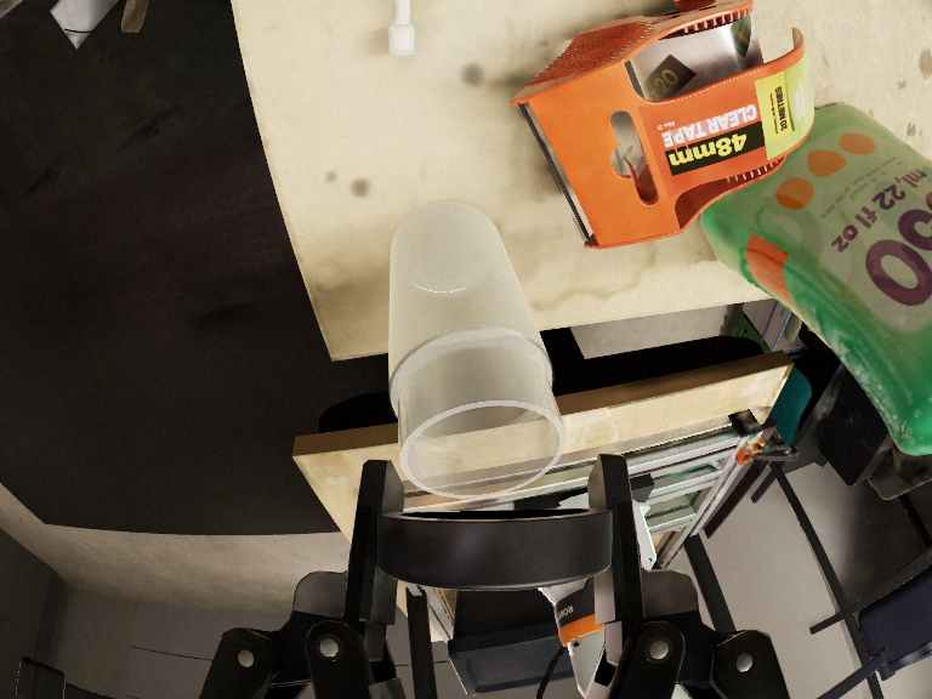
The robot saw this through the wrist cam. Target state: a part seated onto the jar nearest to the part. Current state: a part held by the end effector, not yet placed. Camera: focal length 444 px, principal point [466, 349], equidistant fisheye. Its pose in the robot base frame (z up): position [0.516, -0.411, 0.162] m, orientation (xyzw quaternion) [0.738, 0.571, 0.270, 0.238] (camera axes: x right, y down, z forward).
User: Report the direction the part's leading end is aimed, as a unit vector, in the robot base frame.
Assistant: [-0.46, 0.20, -0.86]

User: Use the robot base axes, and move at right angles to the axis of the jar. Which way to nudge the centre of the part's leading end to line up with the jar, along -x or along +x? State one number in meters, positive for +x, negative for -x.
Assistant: +0.0005

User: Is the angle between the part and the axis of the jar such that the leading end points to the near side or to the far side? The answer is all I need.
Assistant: near side

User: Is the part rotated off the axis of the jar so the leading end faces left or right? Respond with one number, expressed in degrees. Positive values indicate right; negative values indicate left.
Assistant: +9.7

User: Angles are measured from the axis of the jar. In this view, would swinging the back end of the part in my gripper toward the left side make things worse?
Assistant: Yes

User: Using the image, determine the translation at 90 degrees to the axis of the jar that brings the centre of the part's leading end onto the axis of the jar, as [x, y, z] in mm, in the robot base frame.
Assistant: [0.5, 0.1, 0.0]

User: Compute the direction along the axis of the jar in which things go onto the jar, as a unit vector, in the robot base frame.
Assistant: [0.00, 0.00, -1.00]

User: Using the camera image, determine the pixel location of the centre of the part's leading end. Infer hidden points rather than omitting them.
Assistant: [494, 514]

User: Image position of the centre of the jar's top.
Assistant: [484, 456]

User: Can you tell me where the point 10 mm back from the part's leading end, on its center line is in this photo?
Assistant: [495, 558]

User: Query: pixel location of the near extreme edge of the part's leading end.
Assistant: [481, 521]

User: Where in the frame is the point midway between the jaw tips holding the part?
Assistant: [495, 463]

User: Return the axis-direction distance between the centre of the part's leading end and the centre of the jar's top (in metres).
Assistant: 0.0161 m

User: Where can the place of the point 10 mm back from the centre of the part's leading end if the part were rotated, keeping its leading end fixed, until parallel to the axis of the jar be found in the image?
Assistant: [502, 555]

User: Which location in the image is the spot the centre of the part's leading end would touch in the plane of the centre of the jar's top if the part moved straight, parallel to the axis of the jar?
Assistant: [483, 455]

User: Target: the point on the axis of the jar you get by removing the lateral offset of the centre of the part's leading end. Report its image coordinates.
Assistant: [495, 514]
